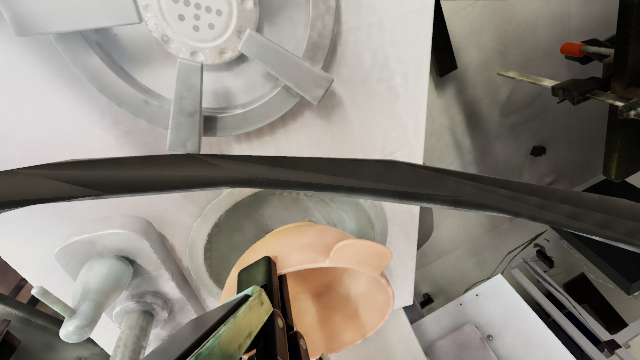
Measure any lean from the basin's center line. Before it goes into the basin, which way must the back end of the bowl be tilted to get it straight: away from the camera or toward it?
The back end must be tilted 4° toward the camera.
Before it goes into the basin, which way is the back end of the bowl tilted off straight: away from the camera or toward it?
The back end is tilted 4° away from the camera.
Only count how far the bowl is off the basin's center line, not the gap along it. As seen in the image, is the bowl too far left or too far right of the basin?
Too far right
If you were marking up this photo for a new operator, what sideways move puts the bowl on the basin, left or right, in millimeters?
Left, 4.1 mm
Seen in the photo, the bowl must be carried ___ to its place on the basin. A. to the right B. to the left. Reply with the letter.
B
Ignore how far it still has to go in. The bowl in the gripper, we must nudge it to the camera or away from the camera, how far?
Away from the camera, 5.0 mm.
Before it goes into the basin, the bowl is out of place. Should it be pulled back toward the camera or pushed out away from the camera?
Pushed out
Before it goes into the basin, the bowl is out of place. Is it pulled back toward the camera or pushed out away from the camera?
Pulled back
